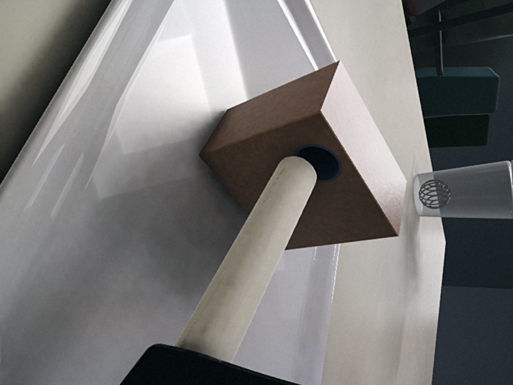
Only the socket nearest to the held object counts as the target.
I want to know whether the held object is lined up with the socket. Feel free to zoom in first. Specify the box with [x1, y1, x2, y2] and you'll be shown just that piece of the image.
[210, 90, 400, 280]
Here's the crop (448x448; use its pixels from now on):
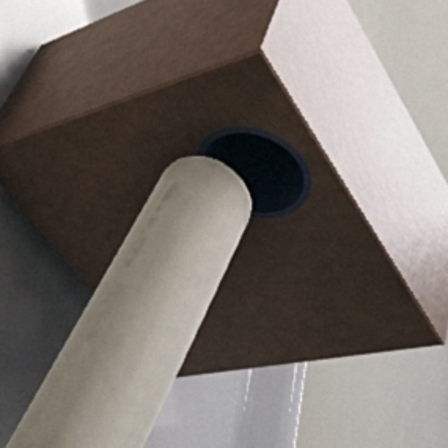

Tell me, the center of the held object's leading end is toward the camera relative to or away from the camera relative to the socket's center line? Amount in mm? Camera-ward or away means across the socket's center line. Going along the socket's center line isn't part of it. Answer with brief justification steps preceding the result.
Leading end at [210, 186], socket at [252, 174]
Gap along the axis ≈ 6.0 mm
Pushed straight in, it lands at [221, 159]
Its miss has a component of 3.1 px toward the camera
Scale that way ≈ 4.74 px/mm
Offset = 3.1 / 4.74 = 0.7 mm
Answer: Toward, 0.7 mm

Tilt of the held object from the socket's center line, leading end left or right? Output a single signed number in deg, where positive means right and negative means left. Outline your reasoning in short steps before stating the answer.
Leading end at [210, 186]
30 mm back along its center line: [133, 337]
If it were straight, that would be at [149, 345]
The difference has a component of 18.4 px left
At about 7.83 px/mm, that's 18.4 / 7.83 = 2.3 mm
Its back end leans asin(2.3 / 30) = 4° that way, so its leading end points right
Answer: 4
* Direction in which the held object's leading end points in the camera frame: [0.40, -0.68, 0.62]
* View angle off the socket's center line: 45°
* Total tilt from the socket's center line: 5°
